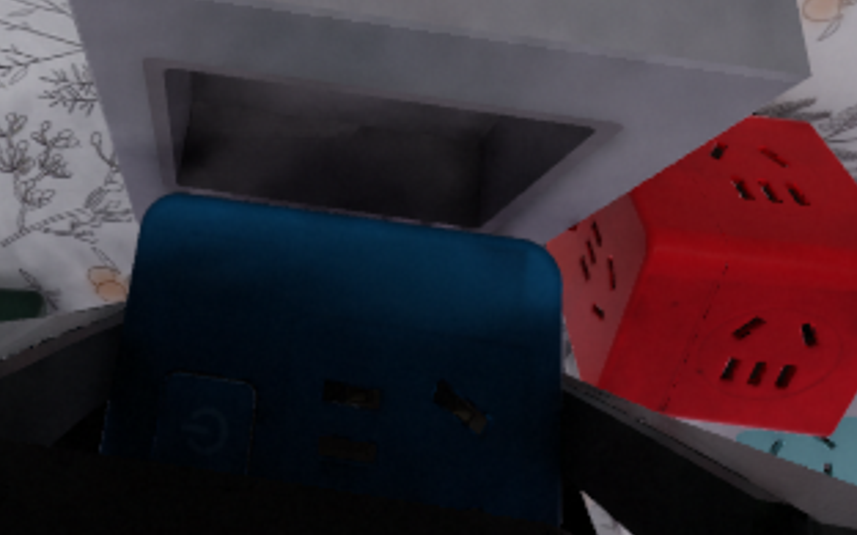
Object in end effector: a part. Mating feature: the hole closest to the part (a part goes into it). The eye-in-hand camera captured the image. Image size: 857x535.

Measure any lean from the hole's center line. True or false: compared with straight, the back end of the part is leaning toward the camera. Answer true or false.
false
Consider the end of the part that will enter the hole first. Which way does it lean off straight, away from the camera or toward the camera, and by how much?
Toward the camera, 8°
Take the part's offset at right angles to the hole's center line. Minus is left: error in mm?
-0.7 mm
